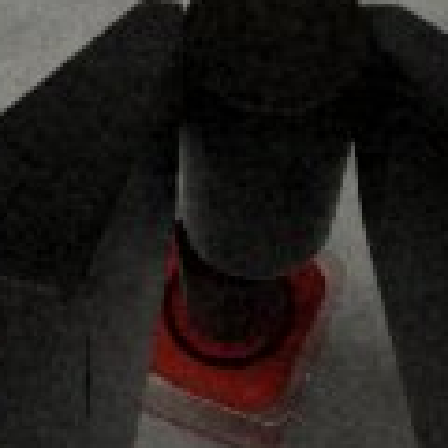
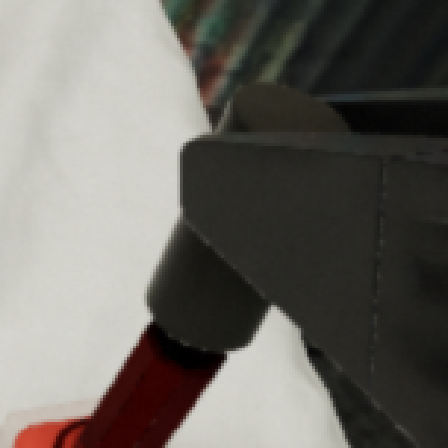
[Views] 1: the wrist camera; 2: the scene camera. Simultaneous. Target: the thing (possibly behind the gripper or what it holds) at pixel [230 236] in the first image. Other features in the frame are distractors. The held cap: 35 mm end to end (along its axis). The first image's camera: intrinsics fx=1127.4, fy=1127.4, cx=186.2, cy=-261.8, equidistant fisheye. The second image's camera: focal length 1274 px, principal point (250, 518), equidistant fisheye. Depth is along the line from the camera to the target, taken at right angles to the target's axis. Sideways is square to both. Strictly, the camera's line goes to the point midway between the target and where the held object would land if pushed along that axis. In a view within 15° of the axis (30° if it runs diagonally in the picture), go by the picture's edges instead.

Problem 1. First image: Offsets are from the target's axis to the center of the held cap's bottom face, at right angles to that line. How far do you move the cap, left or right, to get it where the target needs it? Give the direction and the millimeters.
3.0 mm left
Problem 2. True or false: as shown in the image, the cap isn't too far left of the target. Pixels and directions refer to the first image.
True
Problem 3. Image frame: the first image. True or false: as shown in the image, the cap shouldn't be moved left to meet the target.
False
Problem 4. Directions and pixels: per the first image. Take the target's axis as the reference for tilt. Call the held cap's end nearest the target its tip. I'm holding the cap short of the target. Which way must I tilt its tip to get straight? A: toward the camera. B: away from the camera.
B
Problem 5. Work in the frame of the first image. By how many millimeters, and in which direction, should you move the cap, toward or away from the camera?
1.9 mm toward the camera
